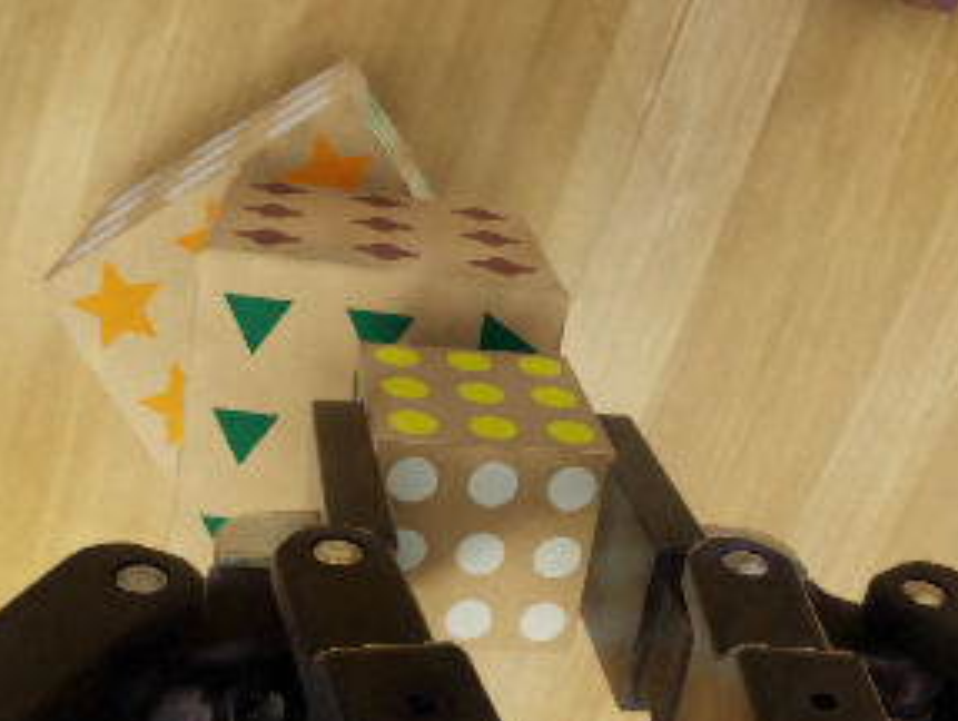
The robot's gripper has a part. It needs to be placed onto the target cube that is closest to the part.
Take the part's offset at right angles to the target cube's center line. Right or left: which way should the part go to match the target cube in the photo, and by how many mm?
Left, 12.5 mm
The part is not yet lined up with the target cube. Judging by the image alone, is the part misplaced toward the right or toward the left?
Toward the right
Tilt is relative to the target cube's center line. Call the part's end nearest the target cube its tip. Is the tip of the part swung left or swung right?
It's swung left.
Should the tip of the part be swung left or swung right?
It should be swung right.
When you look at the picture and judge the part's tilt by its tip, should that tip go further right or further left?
The tip should go further right.
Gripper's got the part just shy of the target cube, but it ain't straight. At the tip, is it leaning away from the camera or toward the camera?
Toward
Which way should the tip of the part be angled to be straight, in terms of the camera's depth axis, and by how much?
Away from the camera, 5°
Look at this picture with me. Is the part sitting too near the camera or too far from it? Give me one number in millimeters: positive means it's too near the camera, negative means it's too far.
+2.2 mm
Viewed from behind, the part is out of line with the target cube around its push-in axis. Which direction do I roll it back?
Clockwise
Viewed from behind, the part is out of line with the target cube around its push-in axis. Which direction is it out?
Counterclockwise
